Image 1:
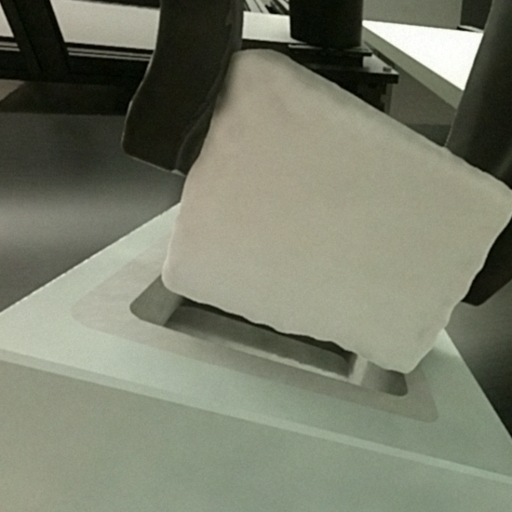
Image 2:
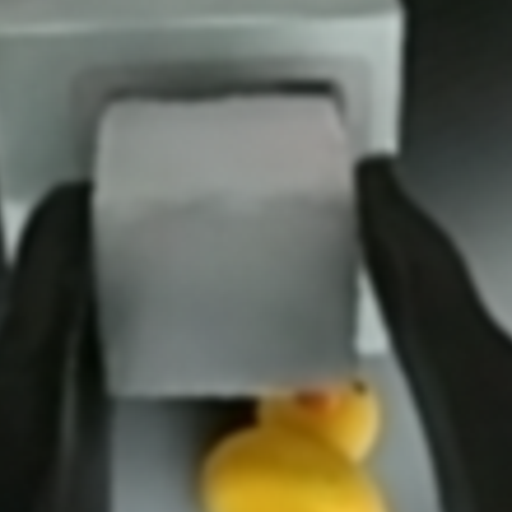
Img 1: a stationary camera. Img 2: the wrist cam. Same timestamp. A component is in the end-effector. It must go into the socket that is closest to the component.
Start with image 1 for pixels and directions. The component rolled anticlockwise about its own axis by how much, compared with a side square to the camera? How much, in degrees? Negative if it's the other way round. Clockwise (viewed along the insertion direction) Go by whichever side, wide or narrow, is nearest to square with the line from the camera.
8

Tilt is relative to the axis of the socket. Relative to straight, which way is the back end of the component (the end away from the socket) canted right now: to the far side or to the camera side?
Camera side

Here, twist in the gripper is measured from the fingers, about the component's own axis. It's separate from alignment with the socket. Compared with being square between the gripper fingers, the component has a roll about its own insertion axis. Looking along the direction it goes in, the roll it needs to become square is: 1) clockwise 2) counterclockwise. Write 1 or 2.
2

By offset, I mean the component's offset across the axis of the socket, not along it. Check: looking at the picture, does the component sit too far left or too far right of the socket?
Too far right

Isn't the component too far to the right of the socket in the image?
Yes

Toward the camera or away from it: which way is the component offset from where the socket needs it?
Toward
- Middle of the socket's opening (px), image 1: (292, 301)
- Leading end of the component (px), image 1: (308, 282)
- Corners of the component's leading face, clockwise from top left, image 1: (227, 204), (391, 274), (416, 386), (148, 296)
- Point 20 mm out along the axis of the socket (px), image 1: (342, 189)
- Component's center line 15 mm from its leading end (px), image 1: (349, 198)
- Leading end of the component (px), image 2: (219, 192)
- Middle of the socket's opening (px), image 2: (223, 182)
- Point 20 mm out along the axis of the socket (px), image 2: (228, 269)
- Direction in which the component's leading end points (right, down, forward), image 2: [-0.01, -0.35, 0.94]
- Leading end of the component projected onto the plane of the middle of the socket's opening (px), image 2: (218, 173)
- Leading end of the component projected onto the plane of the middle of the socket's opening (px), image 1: (297, 308)

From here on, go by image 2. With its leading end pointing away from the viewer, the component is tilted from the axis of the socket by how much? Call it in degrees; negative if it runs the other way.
7

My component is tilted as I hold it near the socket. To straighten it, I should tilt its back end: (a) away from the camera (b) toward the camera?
a
